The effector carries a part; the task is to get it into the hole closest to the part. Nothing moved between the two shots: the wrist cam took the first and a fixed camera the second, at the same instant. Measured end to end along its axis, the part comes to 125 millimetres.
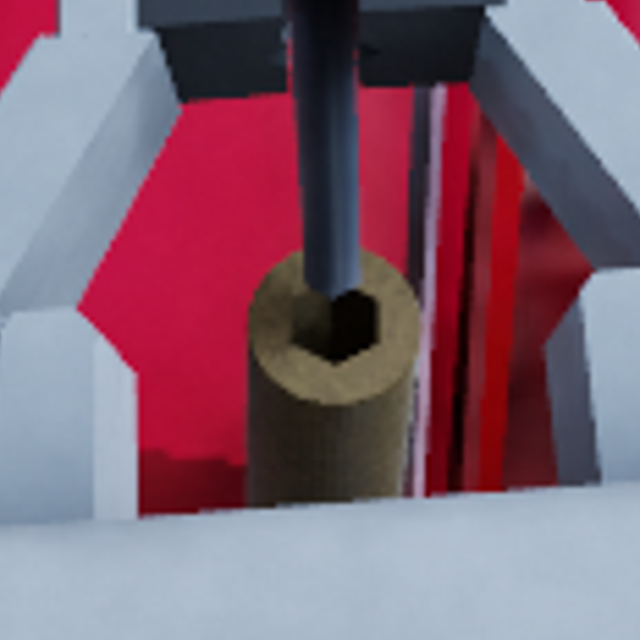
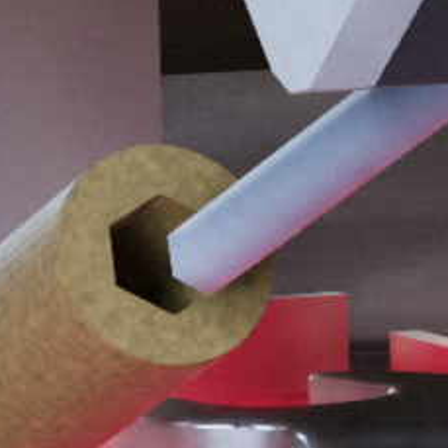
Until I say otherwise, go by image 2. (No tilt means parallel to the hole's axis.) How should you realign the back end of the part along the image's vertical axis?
Tilt it down
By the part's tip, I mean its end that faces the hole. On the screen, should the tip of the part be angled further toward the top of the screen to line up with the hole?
Yes
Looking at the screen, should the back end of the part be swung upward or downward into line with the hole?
downward
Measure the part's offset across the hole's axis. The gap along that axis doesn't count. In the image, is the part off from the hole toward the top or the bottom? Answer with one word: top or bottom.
bottom
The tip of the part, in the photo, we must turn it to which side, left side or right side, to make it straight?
right
